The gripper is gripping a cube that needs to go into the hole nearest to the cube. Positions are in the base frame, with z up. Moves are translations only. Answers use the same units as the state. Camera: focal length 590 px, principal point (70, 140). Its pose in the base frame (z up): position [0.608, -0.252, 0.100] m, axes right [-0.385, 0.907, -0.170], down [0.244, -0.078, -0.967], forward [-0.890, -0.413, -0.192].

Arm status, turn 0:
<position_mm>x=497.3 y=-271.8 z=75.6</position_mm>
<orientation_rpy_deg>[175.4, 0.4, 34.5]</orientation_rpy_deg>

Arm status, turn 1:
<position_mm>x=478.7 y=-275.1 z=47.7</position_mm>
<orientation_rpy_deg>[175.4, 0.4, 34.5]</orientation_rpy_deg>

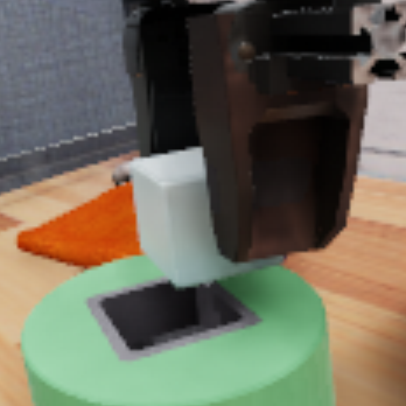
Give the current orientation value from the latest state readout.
[175.4, 0.4, 34.5]
